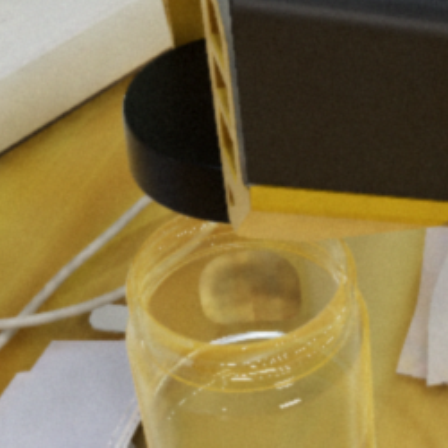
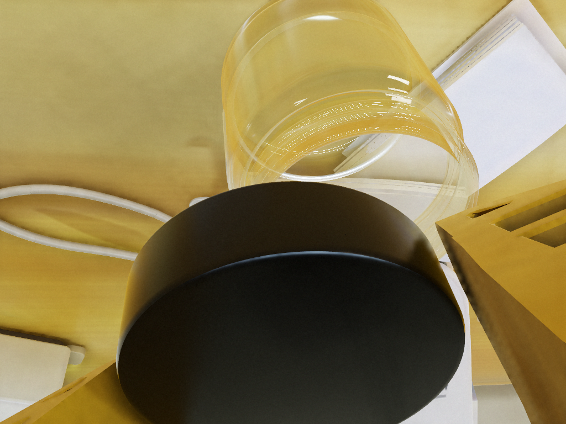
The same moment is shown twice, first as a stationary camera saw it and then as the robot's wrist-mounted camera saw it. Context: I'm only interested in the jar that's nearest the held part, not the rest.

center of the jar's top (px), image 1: (238, 269)
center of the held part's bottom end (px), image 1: (252, 150)
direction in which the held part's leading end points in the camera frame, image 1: [0.09, 0.83, 0.56]
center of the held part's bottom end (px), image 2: (285, 300)
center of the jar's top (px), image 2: (362, 223)
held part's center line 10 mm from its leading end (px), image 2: (293, 353)
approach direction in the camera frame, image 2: [-0.12, -0.68, 0.72]
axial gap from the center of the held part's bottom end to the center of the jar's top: 16.8 mm
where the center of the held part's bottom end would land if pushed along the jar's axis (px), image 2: (274, 227)
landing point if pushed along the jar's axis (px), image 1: (260, 215)

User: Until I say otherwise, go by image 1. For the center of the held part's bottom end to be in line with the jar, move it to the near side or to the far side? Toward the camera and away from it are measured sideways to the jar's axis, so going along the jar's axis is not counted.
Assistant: near side

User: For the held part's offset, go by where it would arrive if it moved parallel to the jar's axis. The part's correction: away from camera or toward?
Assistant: Toward the camera.

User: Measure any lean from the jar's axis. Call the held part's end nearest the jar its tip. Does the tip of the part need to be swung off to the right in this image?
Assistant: Yes.

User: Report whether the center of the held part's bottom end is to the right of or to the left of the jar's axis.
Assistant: right

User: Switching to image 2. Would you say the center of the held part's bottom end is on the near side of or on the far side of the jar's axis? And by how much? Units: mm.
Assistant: 4.4 mm to the near side

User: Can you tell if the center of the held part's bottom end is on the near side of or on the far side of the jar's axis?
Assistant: near side
